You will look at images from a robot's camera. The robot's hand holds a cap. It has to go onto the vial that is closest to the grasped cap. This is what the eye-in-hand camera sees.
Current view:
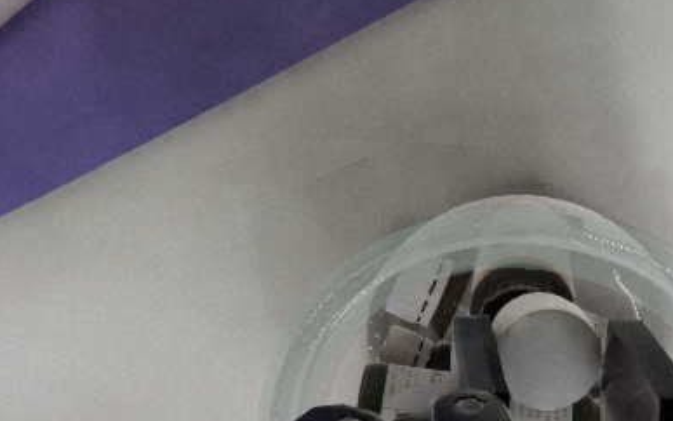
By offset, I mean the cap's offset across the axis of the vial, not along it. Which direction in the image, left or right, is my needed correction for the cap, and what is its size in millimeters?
Left, 3.4 mm
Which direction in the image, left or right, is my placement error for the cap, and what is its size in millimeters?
Right, 3.4 mm
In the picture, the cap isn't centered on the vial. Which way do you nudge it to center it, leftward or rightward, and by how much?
Leftward, 3.4 mm
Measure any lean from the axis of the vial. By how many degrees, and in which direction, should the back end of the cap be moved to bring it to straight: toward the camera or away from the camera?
6°, away from the camera
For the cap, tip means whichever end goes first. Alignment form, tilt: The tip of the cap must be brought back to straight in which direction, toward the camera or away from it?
The tip must be brought back 6° toward the camera.
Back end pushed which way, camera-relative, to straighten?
Away from the camera.
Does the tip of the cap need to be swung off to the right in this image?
Yes.
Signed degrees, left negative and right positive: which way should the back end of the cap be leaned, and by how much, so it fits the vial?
-8°
